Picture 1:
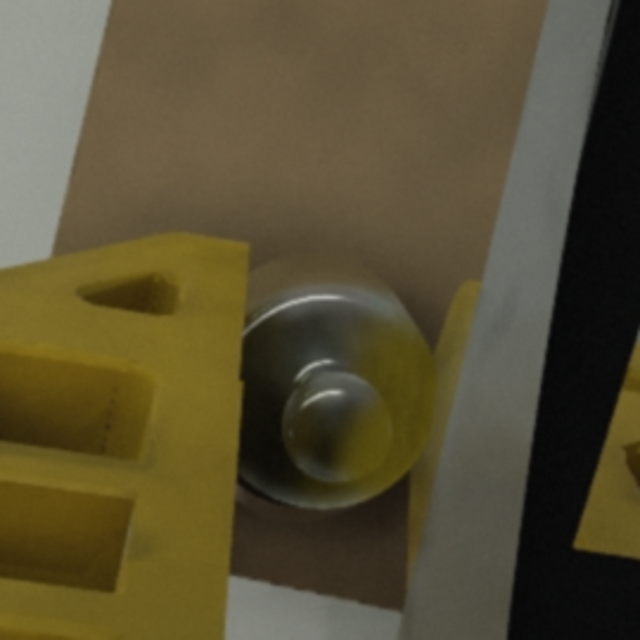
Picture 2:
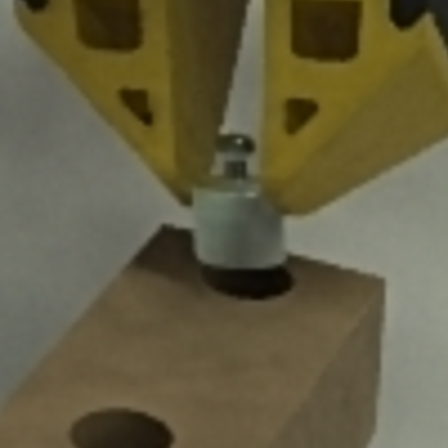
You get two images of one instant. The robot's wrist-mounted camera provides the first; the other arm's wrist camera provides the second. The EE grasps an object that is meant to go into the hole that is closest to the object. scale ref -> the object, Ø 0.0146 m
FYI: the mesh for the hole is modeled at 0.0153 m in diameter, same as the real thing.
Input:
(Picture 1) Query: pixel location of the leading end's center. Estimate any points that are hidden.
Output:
(309,353)

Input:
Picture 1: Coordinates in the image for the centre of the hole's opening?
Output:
(300,414)

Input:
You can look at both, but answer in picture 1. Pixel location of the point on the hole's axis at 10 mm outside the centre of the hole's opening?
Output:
(299,419)

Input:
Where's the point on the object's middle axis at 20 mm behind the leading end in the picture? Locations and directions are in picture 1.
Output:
(337,429)

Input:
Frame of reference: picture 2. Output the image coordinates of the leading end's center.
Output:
(240,259)

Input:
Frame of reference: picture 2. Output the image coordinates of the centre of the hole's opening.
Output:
(247,277)

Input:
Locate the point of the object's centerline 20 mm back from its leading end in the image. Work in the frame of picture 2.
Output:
(234,141)

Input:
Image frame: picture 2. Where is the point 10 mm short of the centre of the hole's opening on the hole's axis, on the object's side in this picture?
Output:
(248,225)

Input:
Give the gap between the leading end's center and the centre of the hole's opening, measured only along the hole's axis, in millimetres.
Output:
6 mm

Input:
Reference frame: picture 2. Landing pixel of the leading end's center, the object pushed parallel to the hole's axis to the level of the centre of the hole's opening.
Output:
(240,289)

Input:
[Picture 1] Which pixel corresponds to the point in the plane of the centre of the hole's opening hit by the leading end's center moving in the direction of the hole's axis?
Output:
(309,353)

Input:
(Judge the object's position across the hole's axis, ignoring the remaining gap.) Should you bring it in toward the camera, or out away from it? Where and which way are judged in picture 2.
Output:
Out away from it

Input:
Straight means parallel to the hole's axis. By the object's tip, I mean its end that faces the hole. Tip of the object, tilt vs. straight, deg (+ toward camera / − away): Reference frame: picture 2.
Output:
13.7°

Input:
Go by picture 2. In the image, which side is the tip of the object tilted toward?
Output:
Right

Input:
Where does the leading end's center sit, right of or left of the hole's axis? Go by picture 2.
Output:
Left

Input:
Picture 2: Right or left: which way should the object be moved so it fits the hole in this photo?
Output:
right
